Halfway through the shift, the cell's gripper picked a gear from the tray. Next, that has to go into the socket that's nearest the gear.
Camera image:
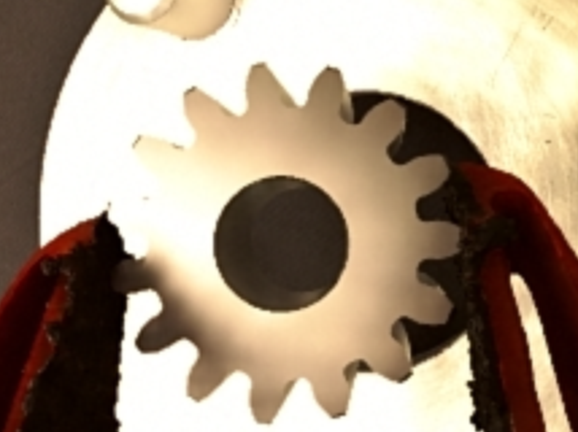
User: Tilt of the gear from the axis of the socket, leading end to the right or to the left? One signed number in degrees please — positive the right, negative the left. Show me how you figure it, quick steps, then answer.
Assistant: Leading end at (303, 239)
20 mm back along its center line: (286, 243)
If it were straight, that would be at (253, 258)
The difference has a component of 31.1 px to the right
At about 7.88 px/mm, that's 31.1 / 7.88 = 3.9 mm
Its rear end leans asin(3.9 / 20) = 11° that way, so its leading end points to the left
Answer: -11
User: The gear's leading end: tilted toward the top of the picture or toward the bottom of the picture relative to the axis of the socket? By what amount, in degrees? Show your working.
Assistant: Leading end at (303, 239)
20 mm back along its center line: (286, 243)
If it were straight, that would be at (253, 258)
The difference has a component of 15.9 px toward the top of the picture
At about 8.23 px/mm, that's 15.9 / 8.23 = 1.9 mm
Its rear end leans asin(1.9 / 20) = 5° that way, so its leading end points toward the bottom of the picture
Answer: 5 deg down
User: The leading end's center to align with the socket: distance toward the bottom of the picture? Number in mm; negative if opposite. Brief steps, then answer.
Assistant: Leading end at (303, 239), socket at (361, 234)
Gap along the axis ≈ 31.4 mm
Pushed straight in, it lands at (356, 219)
Its miss has a component of 15.0 px toward the top of the picture
Scale that way ≈ 5.57 px/mm
Offset = 15.0 / 5.57 = 2.7 mm
Answer: 2.7
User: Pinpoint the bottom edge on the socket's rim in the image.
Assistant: (359, 372)
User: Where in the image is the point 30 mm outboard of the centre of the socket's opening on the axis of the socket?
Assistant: (313, 257)
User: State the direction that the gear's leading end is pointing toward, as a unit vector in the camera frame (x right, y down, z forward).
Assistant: [0.20, 0.16, 0.97]
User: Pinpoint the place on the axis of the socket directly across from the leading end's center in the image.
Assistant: (310, 258)
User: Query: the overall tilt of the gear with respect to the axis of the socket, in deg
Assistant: 13
